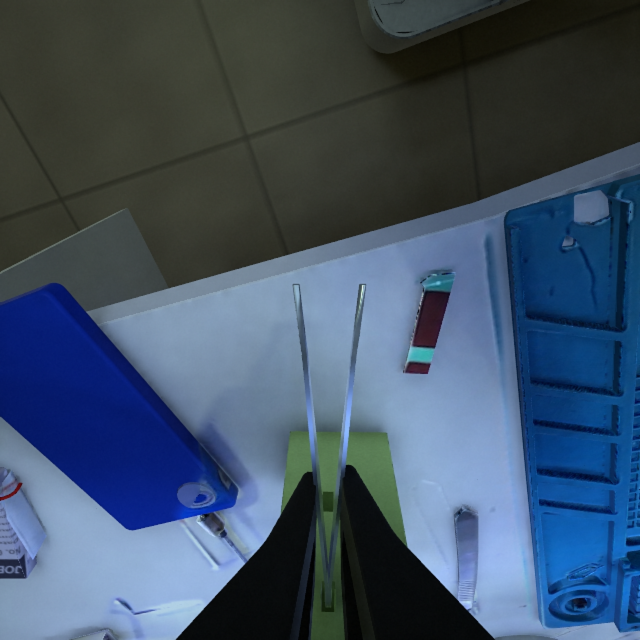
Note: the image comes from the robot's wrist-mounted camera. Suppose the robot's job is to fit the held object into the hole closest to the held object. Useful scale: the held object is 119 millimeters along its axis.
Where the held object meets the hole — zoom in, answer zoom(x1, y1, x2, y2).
zoom(250, 520, 370, 640)
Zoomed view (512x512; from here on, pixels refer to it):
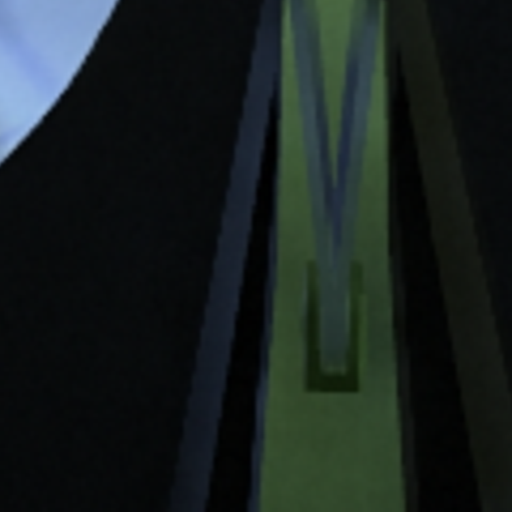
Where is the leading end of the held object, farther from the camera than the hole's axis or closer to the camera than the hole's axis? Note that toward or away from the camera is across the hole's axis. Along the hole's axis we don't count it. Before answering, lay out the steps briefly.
Leading end at (333, 340), hole at (333, 325)
Gap along the axis ≈ 0.9 mm
Pushed straight in, it lands at (333, 346)
Its miss has a component of 21.1 px closer to the camera
Scale that way ≈ 13.39 px/mm
Offset = 21.1 / 13.39 = 1.6 mm
Final answer: Closer
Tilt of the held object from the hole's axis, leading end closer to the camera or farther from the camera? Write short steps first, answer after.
If it were straight, the held object would be seen about 27° from end-on
It's seen about 23° from end-on
Its rear end leans 27 - 23 = 4° closer to the camera, so its leading end points farther from the camera
Final answer: Farther
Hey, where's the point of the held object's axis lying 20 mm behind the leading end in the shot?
(333, 211)
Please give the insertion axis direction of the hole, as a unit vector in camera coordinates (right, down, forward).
[0.00, 0.88, 0.47]
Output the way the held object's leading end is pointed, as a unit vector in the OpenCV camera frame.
[0.01, 0.84, 0.54]
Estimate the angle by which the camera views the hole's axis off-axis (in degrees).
28
